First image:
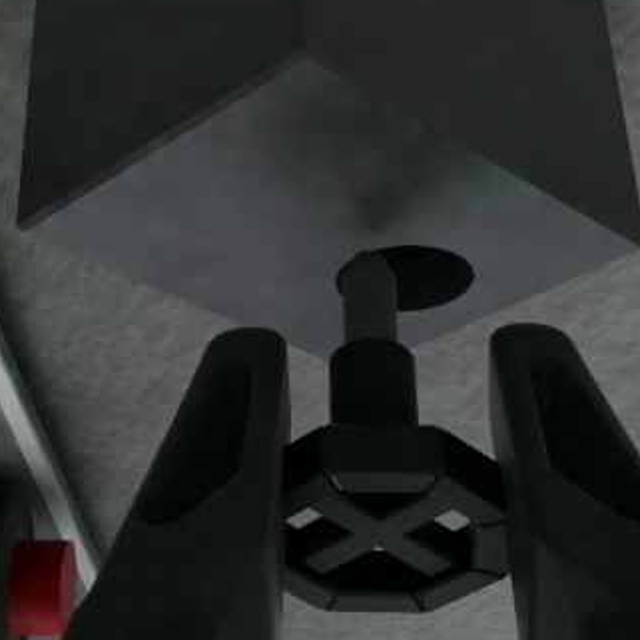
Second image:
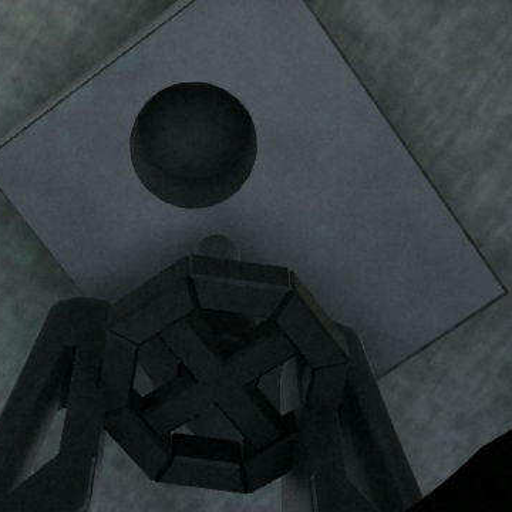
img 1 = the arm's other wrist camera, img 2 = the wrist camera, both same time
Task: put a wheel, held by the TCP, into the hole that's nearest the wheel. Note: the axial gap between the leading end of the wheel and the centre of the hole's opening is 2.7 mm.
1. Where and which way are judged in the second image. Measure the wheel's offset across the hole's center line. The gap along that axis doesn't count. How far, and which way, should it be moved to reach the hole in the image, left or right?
2.5 mm left
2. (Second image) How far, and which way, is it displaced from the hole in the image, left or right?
2.5 mm right
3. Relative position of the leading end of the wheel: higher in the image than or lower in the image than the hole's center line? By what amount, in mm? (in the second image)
9.5 mm lower
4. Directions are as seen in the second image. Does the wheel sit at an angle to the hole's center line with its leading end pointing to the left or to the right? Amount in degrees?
0.1° left
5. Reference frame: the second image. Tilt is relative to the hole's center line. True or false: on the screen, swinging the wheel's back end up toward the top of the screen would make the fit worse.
False
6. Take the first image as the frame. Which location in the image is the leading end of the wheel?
(368, 258)
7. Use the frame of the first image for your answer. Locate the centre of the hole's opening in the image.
(404, 279)
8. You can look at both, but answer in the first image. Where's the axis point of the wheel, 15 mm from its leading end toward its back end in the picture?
(373, 402)
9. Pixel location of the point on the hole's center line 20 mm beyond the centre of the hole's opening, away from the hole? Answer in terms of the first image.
(420, 488)
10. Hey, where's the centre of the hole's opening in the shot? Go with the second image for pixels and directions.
(193, 146)
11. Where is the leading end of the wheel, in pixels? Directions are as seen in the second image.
(216, 245)
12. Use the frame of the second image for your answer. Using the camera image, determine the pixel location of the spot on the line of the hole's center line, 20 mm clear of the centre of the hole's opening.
(191, 183)
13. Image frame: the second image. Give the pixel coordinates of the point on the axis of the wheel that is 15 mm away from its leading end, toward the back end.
(218, 315)
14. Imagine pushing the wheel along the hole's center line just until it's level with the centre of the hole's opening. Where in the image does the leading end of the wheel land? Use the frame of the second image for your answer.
(216, 238)
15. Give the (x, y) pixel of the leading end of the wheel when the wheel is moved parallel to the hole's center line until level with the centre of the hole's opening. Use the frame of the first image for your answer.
(366, 231)
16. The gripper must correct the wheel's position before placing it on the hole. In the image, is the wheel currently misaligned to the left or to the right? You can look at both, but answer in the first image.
To the left
